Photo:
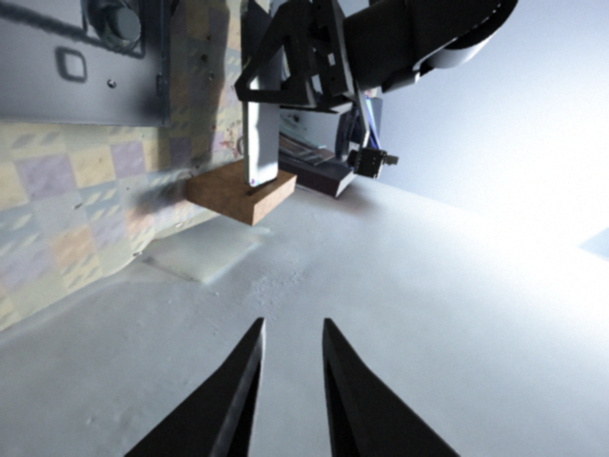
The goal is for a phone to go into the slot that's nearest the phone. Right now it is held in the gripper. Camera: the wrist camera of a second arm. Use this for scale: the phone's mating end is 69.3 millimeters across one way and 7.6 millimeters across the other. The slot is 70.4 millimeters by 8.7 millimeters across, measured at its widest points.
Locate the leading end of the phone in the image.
(262, 181)
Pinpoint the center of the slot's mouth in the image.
(262, 185)
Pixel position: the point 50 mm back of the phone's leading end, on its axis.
(262, 137)
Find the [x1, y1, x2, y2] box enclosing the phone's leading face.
[245, 177, 275, 187]
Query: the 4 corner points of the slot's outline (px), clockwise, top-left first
(243, 193), (272, 176), (277, 178), (250, 196)
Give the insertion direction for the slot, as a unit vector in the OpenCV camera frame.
[-0.20, 0.83, 0.52]
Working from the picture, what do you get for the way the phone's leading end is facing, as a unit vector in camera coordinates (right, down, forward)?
[-0.08, 0.91, 0.41]
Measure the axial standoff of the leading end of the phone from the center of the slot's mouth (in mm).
6.0 mm
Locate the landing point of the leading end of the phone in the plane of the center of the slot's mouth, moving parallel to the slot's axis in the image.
(261, 186)
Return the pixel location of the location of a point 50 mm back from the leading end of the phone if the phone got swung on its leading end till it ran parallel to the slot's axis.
(267, 138)
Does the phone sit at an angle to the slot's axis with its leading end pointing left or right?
Right
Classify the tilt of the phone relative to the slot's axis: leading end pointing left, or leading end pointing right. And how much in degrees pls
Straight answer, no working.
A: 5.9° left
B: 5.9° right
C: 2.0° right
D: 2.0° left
B
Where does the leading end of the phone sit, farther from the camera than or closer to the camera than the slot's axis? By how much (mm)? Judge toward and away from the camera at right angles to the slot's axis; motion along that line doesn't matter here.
Can't tell exactly from this view: somewhere between 10.0 mm closer and 3.0 mm farther. I'd look again from closer, or from another side.
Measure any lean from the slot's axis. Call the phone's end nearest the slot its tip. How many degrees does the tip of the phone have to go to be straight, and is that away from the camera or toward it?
9.0°, away from the camera
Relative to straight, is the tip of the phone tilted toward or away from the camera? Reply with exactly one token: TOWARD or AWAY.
TOWARD
